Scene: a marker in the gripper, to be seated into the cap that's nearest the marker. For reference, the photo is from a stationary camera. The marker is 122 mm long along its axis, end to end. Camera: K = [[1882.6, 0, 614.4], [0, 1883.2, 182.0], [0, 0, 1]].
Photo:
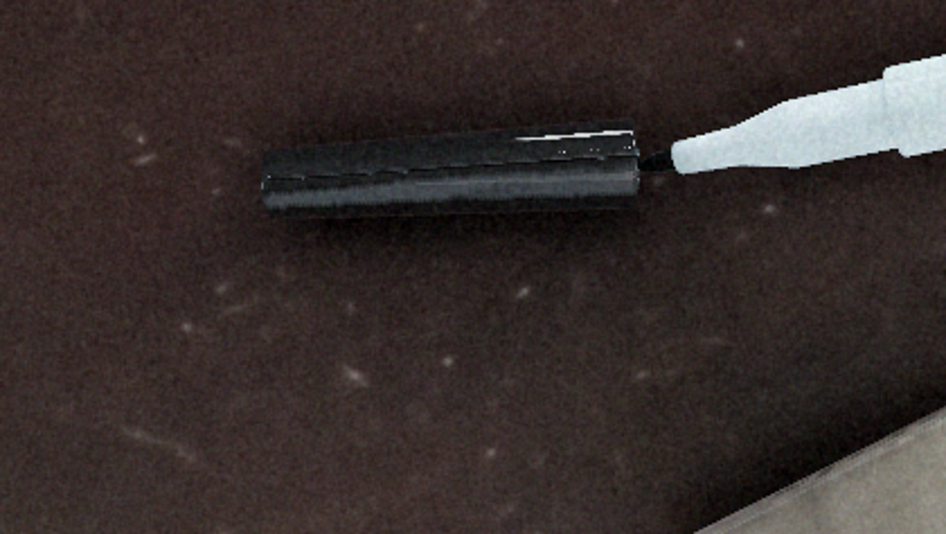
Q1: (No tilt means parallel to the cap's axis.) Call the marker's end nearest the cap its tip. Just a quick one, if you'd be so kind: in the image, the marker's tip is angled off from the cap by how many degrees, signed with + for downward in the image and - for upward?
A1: +8°
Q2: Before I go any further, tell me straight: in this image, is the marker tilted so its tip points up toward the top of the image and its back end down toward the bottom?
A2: No
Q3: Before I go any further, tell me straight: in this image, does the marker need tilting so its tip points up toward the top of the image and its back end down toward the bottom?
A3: Yes
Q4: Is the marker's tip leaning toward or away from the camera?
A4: It's leaning away from the camera.
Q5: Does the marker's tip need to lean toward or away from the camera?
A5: It needs to lean toward the camera.
